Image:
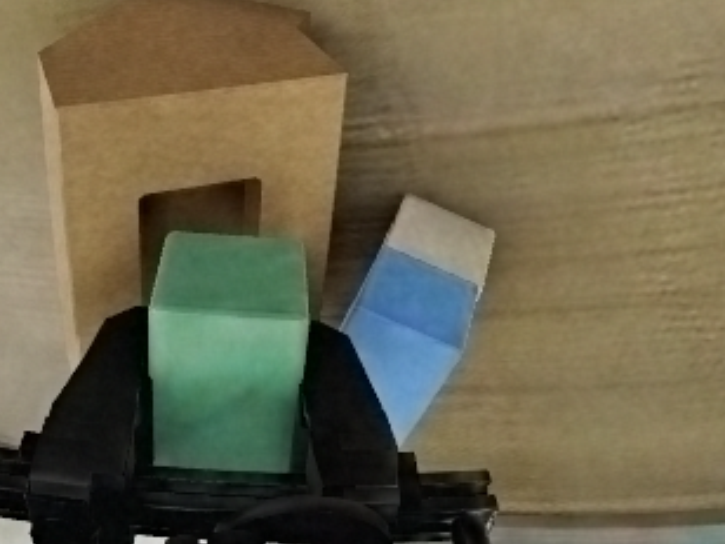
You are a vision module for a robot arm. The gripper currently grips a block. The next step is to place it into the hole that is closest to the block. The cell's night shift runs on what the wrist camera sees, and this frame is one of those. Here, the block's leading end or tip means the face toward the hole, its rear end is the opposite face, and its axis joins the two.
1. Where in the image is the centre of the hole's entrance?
x=200, y=285

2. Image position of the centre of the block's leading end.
x=229, y=341

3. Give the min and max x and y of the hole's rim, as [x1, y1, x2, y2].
[137, 175, 263, 378]

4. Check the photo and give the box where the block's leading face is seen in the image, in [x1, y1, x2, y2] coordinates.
[165, 227, 305, 434]

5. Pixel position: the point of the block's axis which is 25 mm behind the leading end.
x=223, y=415

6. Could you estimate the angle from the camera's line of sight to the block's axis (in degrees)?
37.9°

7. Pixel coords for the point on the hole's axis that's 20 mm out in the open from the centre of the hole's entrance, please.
x=227, y=337

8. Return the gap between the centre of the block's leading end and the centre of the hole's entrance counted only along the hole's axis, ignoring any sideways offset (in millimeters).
21.6 mm

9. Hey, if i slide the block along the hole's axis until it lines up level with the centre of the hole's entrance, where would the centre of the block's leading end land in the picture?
x=200, y=285

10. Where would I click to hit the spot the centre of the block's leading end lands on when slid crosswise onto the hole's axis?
x=229, y=342

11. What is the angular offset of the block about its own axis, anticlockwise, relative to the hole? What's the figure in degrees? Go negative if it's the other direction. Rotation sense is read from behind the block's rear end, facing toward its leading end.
-1.8

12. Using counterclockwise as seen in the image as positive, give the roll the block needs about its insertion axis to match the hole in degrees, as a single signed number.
1.8

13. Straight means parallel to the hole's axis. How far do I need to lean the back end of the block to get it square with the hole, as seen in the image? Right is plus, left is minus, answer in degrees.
18.6°

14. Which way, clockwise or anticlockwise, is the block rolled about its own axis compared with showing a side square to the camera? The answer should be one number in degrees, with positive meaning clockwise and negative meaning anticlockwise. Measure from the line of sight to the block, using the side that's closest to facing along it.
-0.9

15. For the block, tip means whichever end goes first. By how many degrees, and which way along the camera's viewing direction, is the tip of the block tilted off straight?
13.7° away from the camera

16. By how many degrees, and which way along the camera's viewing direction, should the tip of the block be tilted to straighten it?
13.7° toward the camera
